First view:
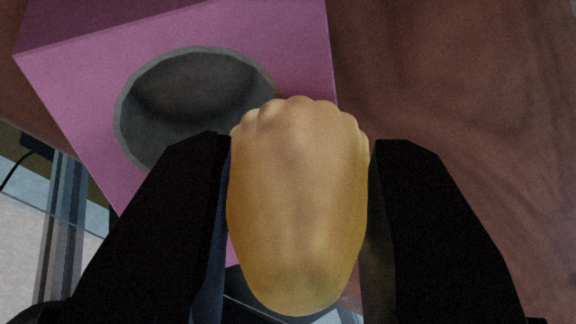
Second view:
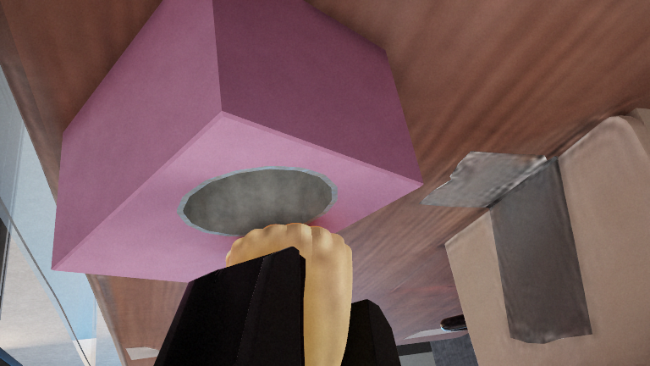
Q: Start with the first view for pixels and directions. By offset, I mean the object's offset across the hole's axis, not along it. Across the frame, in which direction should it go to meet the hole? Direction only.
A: left
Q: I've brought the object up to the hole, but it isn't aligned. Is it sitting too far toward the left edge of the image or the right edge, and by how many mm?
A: The right edge, 17.2 mm
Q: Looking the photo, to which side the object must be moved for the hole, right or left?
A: Left
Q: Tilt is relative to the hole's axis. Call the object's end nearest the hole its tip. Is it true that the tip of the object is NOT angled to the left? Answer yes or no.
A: yes
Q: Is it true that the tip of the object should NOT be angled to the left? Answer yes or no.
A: no
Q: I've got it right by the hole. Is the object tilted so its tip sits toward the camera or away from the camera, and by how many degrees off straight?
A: Tip away from the camera, 6°
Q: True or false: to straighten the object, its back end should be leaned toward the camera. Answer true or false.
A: false
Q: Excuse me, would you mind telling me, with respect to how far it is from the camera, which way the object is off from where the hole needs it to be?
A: Too far from the camera
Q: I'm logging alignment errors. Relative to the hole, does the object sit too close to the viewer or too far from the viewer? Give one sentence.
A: It sits too far from the viewer.
